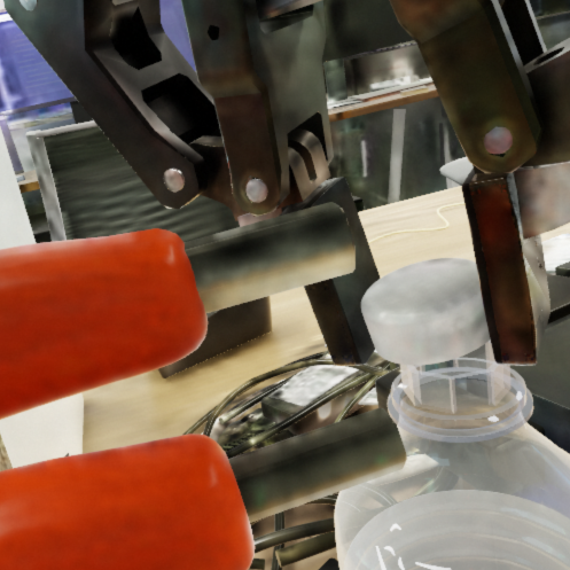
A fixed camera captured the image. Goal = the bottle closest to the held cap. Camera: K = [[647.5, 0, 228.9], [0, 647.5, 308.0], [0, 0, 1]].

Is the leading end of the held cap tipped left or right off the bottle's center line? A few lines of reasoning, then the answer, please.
Leading end at [435, 330]
10 mm back along its center line: [424, 288]
If it were straight, that would be at [431, 286]
The difference has a component of 7.6 px left
At about 5.06 px/mm, that's 7.6 / 5.06 = 1.5 mm
Its back end leans asin(1.5 / 10) = 9° that way, so its leading end points right
Answer: Right

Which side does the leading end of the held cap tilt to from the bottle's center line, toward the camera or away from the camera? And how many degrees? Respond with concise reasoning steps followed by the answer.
If it were straight, the held cap would be seen about 66° from end-on
It's seen about 62° from end-on
Its back end leans 66 - 62 = 4° toward the camera, so its leading end points away from the camera
Answer: Away, 4°

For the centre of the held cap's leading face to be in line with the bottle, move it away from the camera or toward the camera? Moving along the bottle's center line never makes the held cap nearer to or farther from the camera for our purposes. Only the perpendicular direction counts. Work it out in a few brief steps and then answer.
Leading end at [435, 330], bottle at [452, 354]
Gap along the axis ≈ 4.8 mm
Pushed straight on, it lands at [437, 350]
Its miss has a component of 5.6 px away from the camera
Scale that way ≈ 2.09 px/mm
Offset = 5.6 / 2.09 = 2.7 mm
Answer: Toward
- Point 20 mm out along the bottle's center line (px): [445, 264]
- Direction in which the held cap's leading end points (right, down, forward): [0.35, 0.87, 0.36]
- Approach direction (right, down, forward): [0.19, 0.92, 0.34]
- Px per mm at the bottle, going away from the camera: 2.1
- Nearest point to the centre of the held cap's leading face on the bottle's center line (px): [451, 334]
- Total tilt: 10°
